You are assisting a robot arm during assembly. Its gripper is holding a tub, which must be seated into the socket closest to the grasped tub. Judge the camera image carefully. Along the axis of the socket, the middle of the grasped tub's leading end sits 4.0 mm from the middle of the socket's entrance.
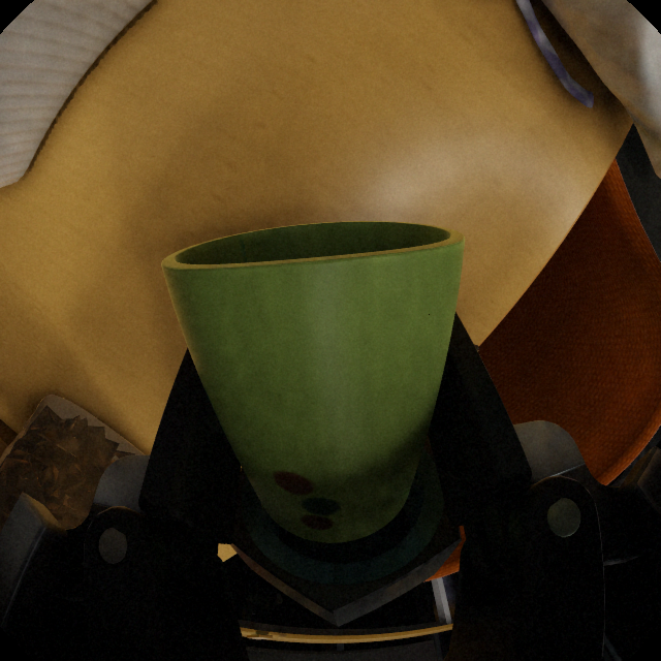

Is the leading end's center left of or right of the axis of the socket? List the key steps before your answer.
Leading end at [334, 479], socket at [342, 487]
Gap along the axis ≈ 4.0 mm
Pushed straight in, it lands at [335, 487]
Its miss has a component of 7.0 px left
Scale that way ≈ 4.01 px/mm
Offset = 7.0 / 4.01 = 1.7 mm
=> Left
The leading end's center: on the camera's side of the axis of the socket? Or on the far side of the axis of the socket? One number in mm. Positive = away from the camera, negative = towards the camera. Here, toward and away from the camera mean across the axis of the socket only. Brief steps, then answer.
Leading end at [334, 479], socket at [342, 487]
Gap along the axis ≈ 4.0 mm
Pushed straight in, it lands at [335, 487]
Its miss has a component of 0.3 px away from the camera
Scale that way ≈ 3.26 px/mm
Offset = 0.3 / 3.26 = 0.1 mm
=> 0.1
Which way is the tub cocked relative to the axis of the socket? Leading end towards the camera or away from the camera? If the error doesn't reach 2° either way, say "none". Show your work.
If it were straight, the tub would be seen about 33° from end-on
It's seen about 38° from end-on
Its tail end leans 38 - 33 = 5° away from the camera, so its leading end points towards the camera
=> Towards
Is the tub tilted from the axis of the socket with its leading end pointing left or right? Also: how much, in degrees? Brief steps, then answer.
Leading end at [334, 479]
50 mm back along its center line: [314, 268]
If it were straight, that would be at [319, 274]
The difference has a component of 5.3 px left
At about 6.66 px/mm, that's 5.3 / 6.66 = 0.8 mm
Its tail end leans asin(0.8 / 50) = 1° that way, so its leading end points right
=> Right, 1°
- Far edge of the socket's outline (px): [337, 429]
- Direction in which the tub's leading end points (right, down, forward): [0.07, 0.91, 0.41]
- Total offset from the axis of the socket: 1.7 mm
